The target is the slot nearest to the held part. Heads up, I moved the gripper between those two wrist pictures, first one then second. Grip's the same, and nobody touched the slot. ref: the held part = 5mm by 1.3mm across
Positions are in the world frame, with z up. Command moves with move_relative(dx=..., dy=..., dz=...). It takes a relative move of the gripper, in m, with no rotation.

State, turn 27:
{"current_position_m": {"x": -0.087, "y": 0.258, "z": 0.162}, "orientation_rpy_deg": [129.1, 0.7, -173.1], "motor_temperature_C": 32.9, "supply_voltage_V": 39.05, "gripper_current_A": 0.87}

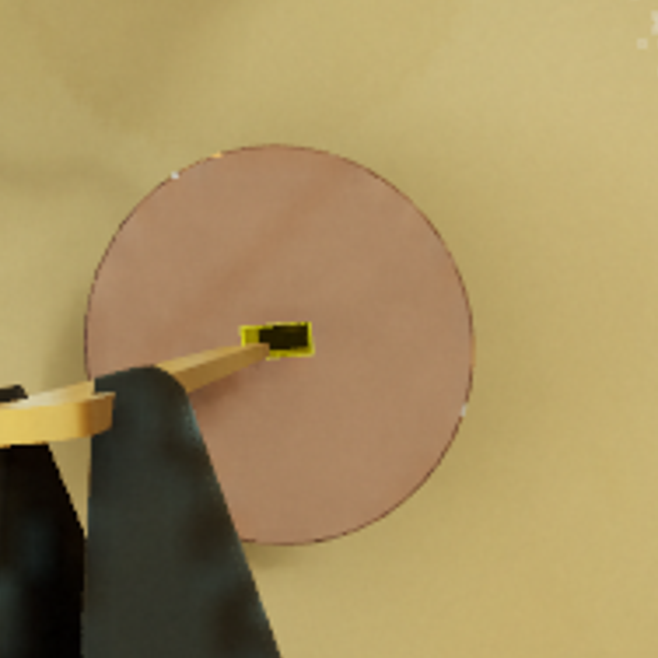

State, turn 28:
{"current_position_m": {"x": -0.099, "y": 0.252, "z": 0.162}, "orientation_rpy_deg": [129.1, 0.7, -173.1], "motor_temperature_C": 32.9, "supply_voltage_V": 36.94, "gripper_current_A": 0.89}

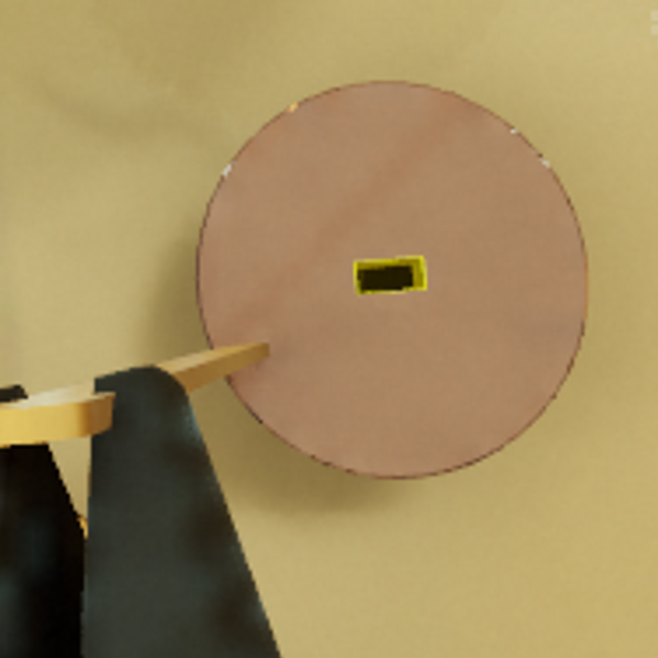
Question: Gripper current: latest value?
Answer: 0.89 A

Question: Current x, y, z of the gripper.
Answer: {"x": -0.099, "y": 0.252, "z": 0.162}

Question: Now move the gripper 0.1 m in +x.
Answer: move_relative(dx=0.100, dy=0.000, dz=0.000)
